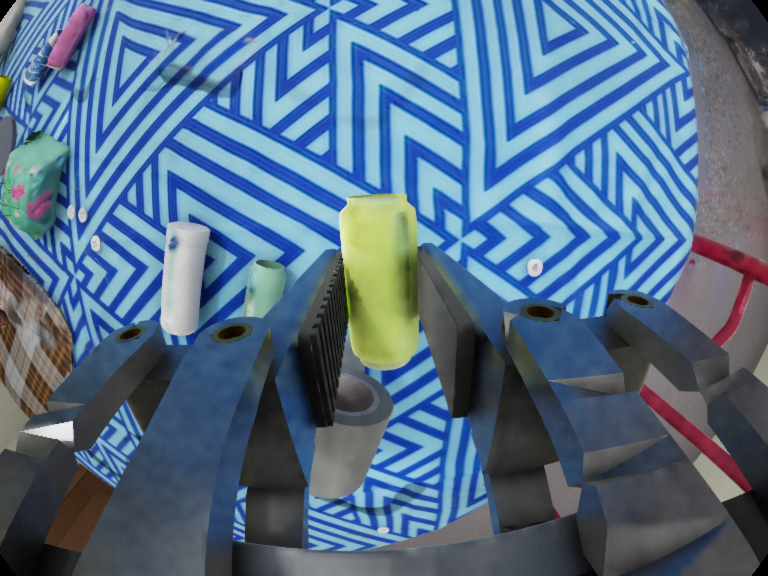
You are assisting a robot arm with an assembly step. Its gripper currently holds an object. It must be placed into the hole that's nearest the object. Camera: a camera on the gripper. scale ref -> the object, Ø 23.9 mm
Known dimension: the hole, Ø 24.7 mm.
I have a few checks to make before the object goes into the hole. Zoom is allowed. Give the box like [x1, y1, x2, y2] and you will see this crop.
[180, 190, 560, 570]
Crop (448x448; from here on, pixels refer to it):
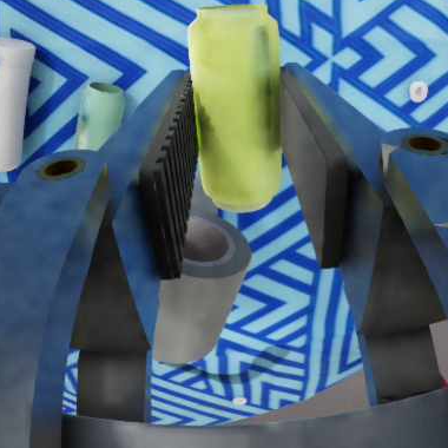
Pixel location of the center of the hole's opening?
[193, 237]
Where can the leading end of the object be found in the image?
[242, 196]
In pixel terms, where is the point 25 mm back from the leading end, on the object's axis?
[237, 119]
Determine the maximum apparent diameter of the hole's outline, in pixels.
74
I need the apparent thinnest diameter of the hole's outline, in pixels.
41
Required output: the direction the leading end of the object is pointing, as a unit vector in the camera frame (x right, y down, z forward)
[0.05, 0.94, 0.33]
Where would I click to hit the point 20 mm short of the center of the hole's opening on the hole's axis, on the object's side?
[208, 187]
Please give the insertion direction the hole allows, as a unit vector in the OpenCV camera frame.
[-0.29, 0.93, 0.24]
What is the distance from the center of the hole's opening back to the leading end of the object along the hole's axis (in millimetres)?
21.5
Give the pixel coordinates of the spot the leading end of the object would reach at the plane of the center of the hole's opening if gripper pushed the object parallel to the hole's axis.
[223, 250]
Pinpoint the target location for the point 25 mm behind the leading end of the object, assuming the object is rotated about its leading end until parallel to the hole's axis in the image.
[267, 120]
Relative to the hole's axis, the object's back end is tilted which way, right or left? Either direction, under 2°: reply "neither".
Left
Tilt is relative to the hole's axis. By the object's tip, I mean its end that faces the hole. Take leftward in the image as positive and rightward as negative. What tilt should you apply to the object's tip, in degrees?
19°
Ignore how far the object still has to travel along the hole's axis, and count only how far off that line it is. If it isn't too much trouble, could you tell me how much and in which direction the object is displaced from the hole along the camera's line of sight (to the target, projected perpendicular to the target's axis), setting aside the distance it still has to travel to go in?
1.9 mm toward the camera
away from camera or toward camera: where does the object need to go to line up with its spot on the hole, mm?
away from camera, 1.9 mm
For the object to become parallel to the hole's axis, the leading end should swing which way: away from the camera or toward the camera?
Toward
